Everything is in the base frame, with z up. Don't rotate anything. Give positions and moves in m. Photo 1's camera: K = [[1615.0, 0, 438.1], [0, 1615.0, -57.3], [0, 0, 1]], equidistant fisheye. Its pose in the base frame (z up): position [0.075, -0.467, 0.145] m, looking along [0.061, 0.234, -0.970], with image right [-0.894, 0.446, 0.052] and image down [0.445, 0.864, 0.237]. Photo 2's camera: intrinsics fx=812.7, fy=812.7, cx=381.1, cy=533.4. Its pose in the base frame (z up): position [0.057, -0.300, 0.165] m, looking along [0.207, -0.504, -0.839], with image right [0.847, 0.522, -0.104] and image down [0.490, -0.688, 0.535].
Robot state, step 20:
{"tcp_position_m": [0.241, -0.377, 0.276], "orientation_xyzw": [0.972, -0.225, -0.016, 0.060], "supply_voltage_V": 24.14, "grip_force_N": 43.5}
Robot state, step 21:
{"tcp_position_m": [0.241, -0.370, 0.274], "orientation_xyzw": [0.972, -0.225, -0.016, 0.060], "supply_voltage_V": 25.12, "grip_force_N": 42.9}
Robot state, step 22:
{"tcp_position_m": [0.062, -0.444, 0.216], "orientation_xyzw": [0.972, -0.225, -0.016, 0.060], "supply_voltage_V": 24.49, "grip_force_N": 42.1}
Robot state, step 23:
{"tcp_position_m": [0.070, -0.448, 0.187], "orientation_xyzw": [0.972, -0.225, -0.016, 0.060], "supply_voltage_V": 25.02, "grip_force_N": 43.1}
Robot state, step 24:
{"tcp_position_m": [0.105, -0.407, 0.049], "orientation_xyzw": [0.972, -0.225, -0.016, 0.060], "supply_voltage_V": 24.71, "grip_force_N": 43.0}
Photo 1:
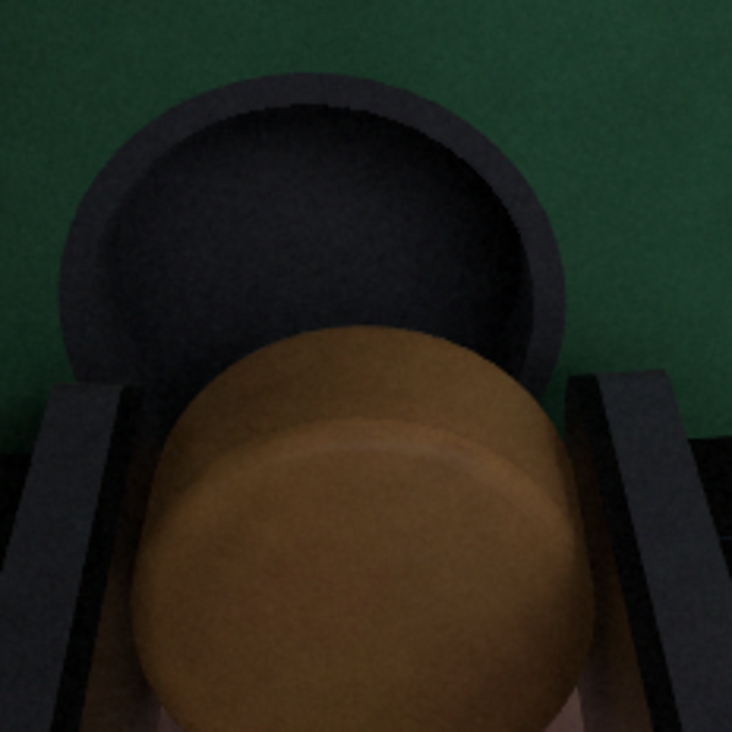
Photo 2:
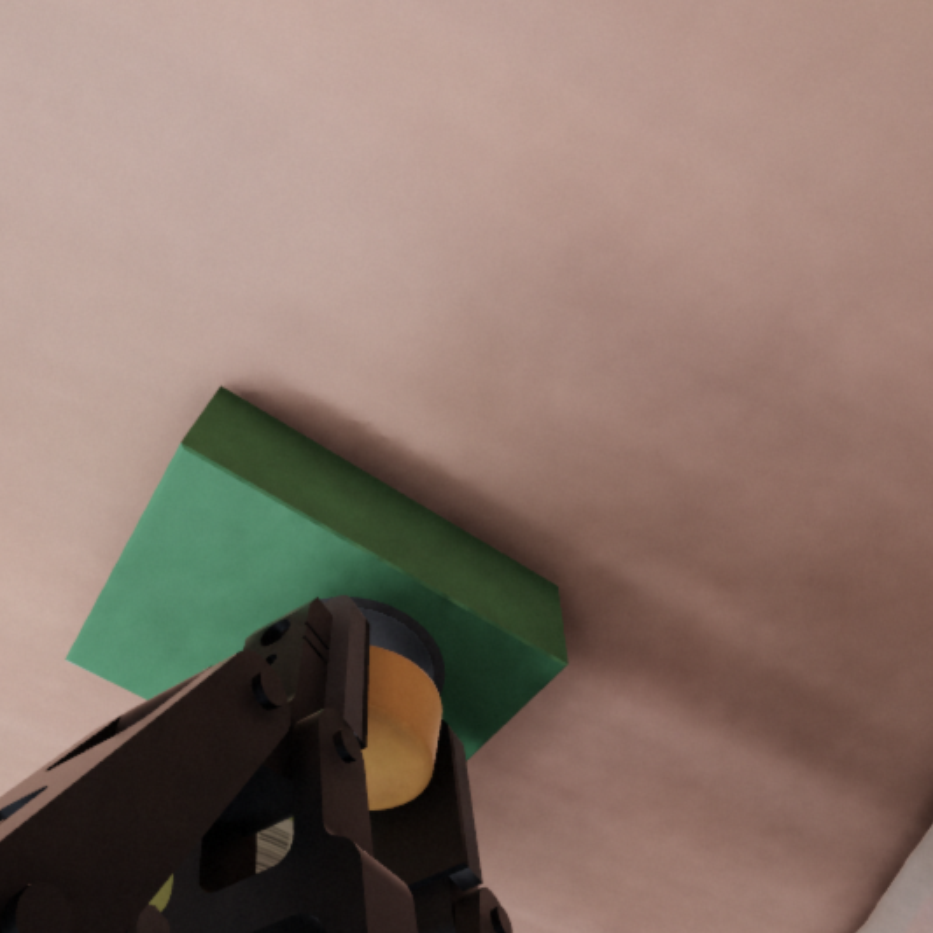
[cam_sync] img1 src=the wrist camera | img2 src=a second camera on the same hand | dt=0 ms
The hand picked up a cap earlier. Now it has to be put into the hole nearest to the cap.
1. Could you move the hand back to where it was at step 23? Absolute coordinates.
[0.070, -0.448, 0.187]
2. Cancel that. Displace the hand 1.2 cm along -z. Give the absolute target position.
[0.105, -0.407, 0.037]
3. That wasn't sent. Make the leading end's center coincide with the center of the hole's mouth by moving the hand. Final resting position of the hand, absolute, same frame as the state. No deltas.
[0.105, -0.416, 0.033]
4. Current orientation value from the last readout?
[0.972, -0.225, -0.016, 0.060]
